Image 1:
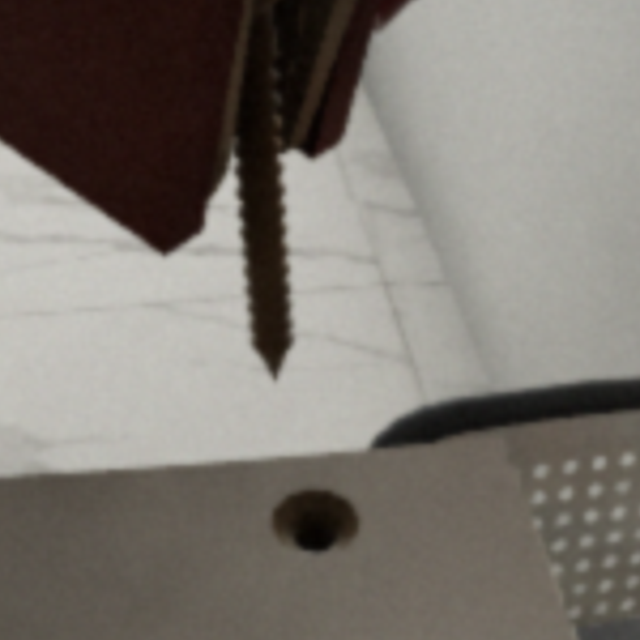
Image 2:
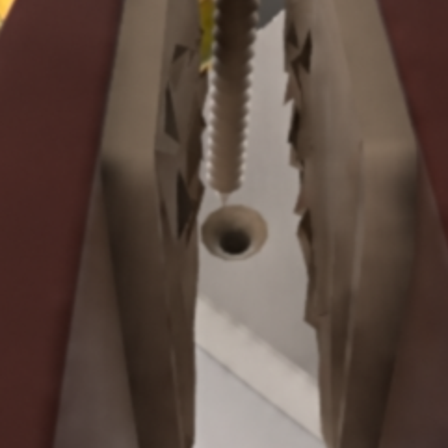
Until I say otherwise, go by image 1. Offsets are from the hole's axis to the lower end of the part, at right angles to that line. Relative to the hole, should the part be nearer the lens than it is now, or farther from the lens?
Nearer

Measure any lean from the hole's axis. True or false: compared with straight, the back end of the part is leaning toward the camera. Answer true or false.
true

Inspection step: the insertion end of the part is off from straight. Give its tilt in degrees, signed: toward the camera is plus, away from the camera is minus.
-4°

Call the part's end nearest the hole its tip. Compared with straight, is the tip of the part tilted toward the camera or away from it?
The tip is tilted 4° away from the camera.

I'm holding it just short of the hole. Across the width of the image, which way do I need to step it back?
To the right.

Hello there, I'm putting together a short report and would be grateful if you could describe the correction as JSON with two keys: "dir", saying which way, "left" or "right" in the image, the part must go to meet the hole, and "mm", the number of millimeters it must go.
{"dir": "right", "mm": 4}

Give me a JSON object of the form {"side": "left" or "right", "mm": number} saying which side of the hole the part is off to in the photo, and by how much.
{"side": "left", "mm": 4}

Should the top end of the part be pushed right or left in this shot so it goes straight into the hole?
Right.
